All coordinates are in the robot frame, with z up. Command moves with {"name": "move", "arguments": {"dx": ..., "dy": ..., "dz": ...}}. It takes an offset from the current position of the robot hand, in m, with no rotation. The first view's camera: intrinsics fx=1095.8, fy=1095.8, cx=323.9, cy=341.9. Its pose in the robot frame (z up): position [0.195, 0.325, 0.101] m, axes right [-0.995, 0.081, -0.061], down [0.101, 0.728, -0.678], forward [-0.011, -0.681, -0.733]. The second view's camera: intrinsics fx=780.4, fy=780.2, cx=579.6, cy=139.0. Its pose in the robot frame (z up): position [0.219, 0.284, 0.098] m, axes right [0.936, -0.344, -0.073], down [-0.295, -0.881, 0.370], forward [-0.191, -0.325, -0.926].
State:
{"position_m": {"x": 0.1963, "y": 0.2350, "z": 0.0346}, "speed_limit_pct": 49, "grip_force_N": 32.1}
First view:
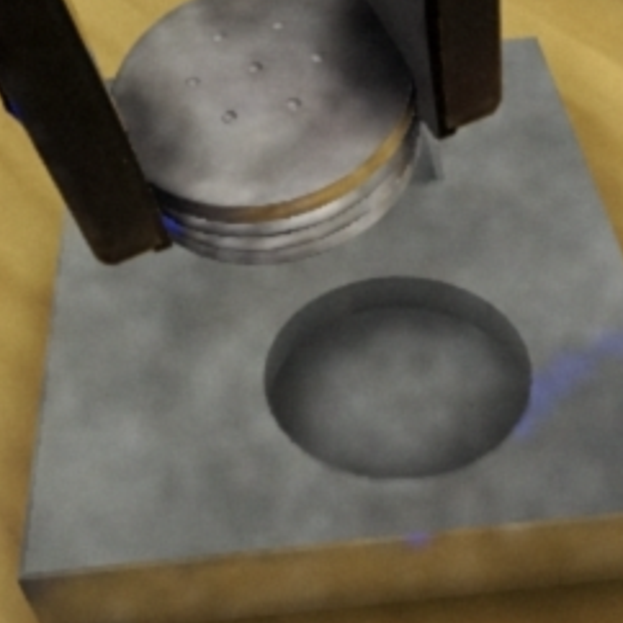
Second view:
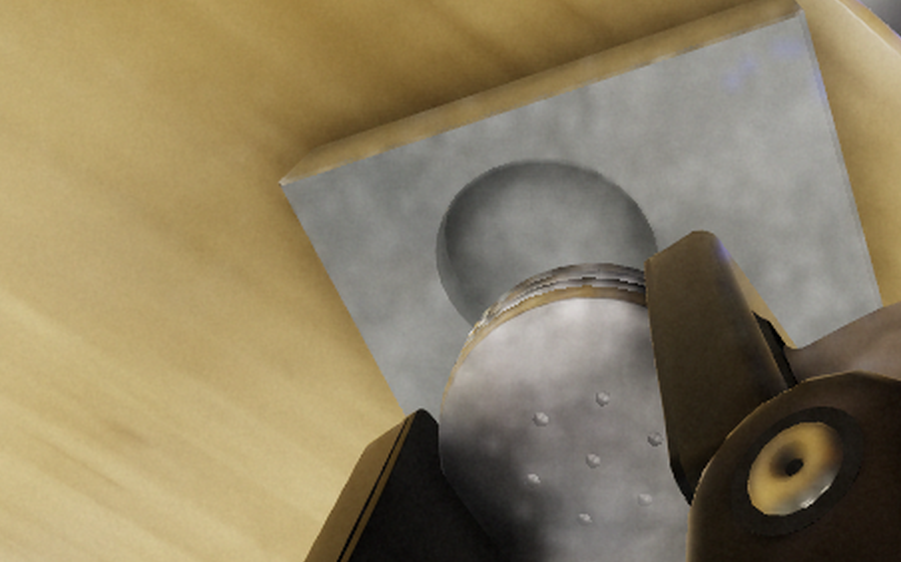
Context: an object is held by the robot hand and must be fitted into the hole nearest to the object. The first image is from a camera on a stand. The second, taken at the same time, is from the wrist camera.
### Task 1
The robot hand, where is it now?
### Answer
{"x": 0.1963, "y": 0.2350, "z": 0.0346}
